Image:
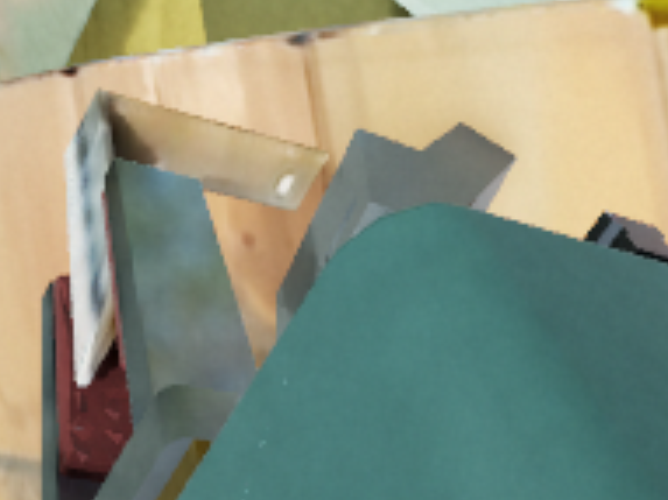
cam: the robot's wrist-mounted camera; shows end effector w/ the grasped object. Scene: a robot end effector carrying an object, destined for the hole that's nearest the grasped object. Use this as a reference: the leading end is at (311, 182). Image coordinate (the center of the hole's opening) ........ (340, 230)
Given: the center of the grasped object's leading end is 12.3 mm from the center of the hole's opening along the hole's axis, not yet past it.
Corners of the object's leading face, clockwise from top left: (327, 150), (330, 155), (295, 213), (293, 207)
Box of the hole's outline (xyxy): [324, 195, 356, 265]
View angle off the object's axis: 59°
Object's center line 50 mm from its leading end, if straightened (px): (127, 118)
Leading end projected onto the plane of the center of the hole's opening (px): (355, 197)
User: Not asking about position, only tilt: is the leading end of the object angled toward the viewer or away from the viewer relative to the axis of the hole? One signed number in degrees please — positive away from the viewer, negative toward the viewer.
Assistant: 17
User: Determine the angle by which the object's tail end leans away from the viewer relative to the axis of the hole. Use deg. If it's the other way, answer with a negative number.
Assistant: -17
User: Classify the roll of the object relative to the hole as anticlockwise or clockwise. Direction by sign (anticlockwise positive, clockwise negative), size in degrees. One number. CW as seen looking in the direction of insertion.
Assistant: 0
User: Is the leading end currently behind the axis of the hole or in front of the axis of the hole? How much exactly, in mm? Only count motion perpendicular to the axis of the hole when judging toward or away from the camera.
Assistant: Hard to tell from this view: probably between 10 mm in front and 4 mm behind. I'd look again from closer, or from another side.
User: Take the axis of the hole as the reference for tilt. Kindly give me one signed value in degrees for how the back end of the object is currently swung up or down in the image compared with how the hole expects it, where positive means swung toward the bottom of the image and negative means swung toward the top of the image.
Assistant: +3°
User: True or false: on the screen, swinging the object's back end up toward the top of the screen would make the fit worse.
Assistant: False
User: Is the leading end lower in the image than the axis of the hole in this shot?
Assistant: No
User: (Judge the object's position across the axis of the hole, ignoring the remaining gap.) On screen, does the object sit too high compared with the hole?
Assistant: Yes
